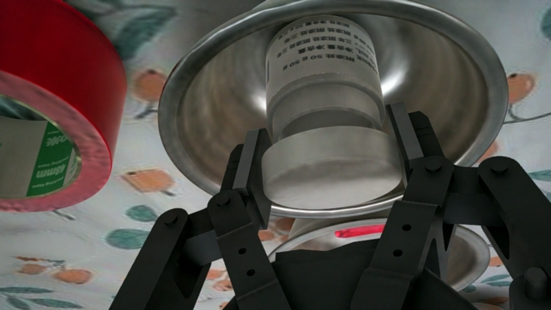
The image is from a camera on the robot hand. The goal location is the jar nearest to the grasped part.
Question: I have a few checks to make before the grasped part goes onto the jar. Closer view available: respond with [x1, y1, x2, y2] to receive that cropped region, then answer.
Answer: [240, 0, 460, 220]
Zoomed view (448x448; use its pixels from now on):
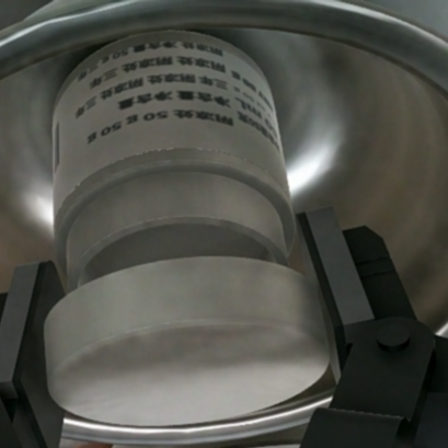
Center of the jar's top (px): [178, 290]
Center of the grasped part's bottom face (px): [180, 319]
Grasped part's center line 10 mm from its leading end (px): [186, 369]
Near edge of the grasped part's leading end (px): [175, 257]
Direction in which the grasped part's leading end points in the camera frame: [-0.07, -0.91, 0.41]
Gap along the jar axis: 9.2 mm
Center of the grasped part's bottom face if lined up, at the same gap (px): [181, 328]
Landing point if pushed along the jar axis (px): [176, 280]
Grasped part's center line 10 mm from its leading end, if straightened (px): [184, 364]
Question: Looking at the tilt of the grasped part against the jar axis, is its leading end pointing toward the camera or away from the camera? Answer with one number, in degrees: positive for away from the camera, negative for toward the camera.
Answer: -12.1
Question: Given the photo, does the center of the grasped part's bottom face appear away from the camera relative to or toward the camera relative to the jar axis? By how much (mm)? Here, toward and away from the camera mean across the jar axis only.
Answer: Toward, 3.0 mm
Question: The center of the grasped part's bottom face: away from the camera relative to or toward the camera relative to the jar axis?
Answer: Toward
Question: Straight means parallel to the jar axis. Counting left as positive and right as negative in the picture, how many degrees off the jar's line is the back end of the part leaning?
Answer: -1.6°
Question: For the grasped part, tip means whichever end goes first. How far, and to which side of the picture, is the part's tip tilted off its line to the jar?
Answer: 1.6° to the left
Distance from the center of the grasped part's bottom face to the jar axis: 3.0 mm
